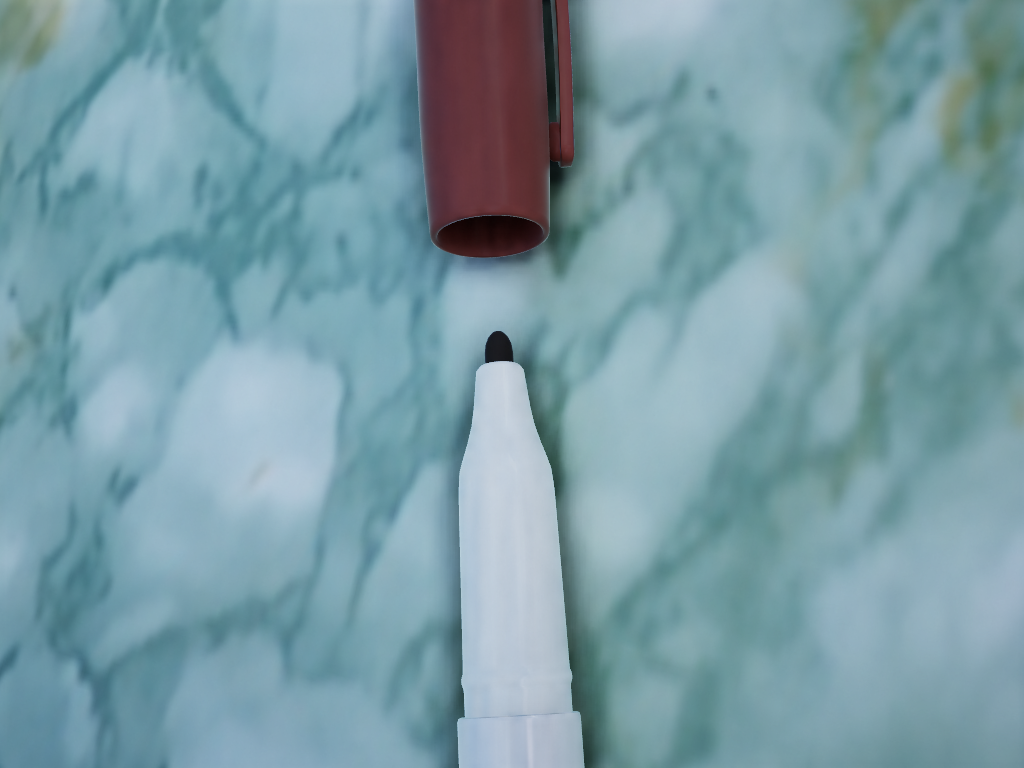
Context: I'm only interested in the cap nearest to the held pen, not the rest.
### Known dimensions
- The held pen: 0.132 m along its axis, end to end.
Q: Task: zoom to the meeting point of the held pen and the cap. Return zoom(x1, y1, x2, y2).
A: zoom(150, 80, 720, 650)
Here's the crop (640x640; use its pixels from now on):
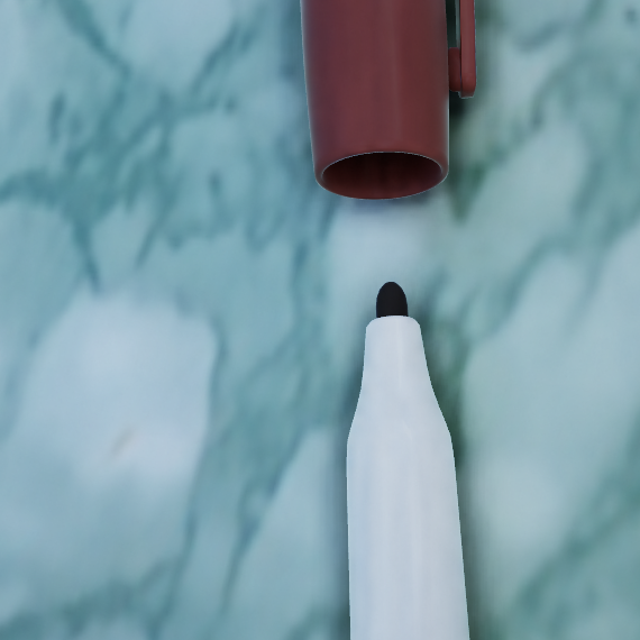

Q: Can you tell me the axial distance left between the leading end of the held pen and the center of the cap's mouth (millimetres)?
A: 8.0 mm

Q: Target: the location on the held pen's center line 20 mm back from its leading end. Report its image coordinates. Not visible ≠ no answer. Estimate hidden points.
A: (404, 537)

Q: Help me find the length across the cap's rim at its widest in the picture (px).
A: 118 px

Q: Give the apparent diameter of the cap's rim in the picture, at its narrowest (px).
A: 45 px

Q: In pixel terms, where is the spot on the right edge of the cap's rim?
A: (441, 173)

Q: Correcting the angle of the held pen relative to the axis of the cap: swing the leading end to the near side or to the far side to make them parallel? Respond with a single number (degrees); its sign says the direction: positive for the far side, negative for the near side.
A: 0.0

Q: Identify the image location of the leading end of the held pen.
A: (390, 281)

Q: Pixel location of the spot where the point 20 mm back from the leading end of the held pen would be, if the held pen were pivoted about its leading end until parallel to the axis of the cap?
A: (403, 537)

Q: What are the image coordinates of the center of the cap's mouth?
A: (382, 176)

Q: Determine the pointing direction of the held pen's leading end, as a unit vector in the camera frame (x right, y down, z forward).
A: [-0.06, -0.96, 0.26]

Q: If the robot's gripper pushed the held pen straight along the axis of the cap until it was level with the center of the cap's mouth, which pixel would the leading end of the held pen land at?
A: (385, 186)

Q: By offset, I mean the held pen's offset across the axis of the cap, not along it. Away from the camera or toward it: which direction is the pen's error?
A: Away from the camera.

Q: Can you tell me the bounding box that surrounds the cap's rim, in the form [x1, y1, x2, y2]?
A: [322, 152, 441, 198]

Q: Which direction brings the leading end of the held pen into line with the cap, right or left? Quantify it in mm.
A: left, 0.2 mm
